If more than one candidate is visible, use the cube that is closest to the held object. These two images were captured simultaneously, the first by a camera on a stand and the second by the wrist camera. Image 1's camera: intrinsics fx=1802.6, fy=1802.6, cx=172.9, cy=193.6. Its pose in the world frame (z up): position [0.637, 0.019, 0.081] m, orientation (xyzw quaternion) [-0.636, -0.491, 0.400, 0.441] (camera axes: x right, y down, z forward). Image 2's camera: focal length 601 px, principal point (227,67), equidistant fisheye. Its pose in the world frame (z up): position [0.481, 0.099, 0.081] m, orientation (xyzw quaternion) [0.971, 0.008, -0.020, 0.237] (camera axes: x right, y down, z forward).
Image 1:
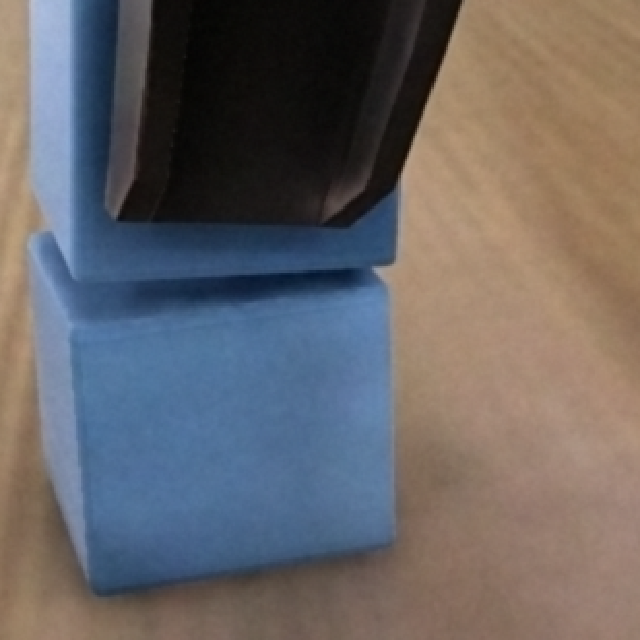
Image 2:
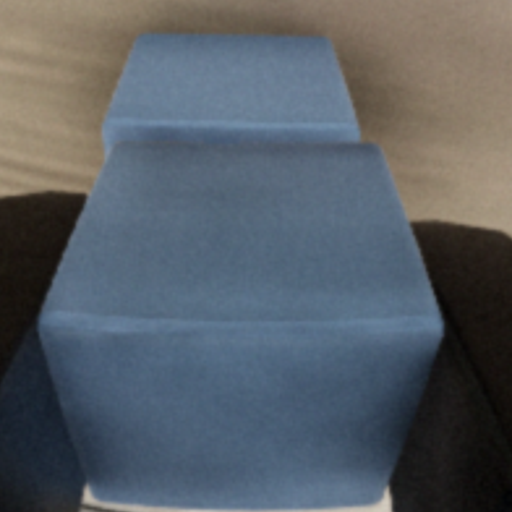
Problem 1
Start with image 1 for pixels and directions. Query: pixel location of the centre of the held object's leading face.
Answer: (202,224)
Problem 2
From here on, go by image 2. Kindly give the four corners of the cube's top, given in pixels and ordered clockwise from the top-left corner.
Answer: (95,123), (364,131), (334,304), (121,297)
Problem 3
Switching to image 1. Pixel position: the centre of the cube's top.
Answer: (196,253)
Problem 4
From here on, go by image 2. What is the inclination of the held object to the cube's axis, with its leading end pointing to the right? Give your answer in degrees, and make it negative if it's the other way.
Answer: 0
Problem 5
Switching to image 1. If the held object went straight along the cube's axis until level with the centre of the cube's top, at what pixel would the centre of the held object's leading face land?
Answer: (204,259)
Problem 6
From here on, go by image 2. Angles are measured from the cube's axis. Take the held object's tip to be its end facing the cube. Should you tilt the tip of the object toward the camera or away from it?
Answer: toward
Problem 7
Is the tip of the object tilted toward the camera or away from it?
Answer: away
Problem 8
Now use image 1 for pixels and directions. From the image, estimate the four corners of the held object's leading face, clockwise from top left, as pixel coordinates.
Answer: (27,186), (306,174), (401,266), (74,284)
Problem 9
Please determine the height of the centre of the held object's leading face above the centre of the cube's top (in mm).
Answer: 3.5 mm
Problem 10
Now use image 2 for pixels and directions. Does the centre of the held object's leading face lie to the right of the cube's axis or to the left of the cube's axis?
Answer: Right
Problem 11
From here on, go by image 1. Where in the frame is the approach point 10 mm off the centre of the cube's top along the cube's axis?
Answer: (189,151)
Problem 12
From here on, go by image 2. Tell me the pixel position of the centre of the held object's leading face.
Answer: (244,245)
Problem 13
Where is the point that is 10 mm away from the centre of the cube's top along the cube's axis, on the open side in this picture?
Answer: (224,287)
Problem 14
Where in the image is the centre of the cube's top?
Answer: (228,227)
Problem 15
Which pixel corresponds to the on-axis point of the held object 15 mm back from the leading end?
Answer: (243,339)
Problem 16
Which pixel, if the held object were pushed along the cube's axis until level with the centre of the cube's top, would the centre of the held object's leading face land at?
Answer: (245,225)
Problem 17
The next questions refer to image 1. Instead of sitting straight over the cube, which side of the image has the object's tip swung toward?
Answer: Left
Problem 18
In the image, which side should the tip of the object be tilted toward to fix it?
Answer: Right
